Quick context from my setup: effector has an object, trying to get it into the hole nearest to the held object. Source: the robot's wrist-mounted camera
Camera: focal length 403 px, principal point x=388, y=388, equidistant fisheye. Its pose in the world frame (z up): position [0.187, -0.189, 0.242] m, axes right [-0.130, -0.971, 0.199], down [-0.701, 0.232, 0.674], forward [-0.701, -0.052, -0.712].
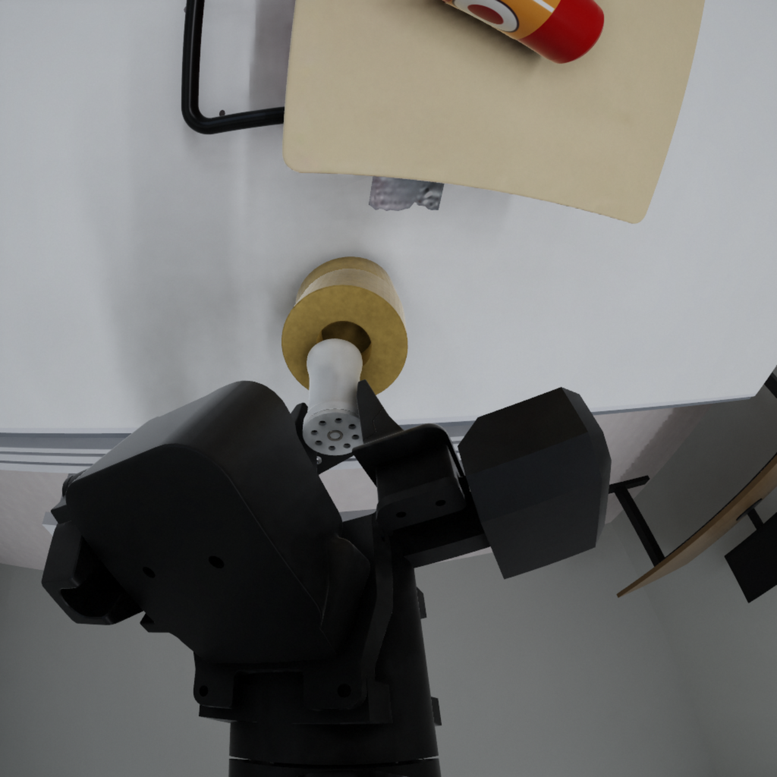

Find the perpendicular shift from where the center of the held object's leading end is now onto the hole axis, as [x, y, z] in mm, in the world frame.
[4.8, -5.8, -0.4]

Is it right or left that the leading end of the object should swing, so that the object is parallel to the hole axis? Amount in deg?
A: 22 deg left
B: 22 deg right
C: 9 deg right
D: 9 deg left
C

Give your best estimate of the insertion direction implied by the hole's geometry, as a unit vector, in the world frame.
[-0.27, -0.16, -0.95]

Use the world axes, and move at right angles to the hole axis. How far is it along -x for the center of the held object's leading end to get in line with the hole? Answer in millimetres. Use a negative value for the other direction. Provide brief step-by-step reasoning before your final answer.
Move right ≈ 3.1 mm, along [-0.39, -0.88, 0.26]
Move farther from the camera ≈ -6.9 mm, along [-0.88, 0.44, 0.17]
x: 3.1 × -0.39 + -6.9 × -0.88 = 4.9 mm
Answer: -4.9

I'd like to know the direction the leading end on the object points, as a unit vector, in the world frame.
[-0.04, -0.09, -0.99]

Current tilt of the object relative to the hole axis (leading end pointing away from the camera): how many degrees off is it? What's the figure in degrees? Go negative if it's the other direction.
-11

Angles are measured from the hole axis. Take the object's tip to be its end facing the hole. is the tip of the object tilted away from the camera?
no

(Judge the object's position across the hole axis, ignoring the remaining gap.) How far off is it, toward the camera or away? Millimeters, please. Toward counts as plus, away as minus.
-6.9 mm

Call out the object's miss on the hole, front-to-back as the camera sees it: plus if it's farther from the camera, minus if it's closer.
+6.9 mm
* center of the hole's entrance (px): x=343, y=347
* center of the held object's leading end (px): x=334, y=359
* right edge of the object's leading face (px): x=361, y=364
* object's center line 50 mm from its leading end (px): x=334, y=426
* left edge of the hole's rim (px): x=316, y=340
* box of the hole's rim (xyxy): [316, 321, 371, 372]
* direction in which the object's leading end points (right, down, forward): [-0.10, -0.66, 0.74]
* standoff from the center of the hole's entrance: 3.7 mm
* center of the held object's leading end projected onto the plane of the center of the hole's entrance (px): x=335, y=356
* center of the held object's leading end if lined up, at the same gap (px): x=343, y=350
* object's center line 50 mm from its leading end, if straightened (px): x=321, y=408
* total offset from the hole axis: 7.6 mm
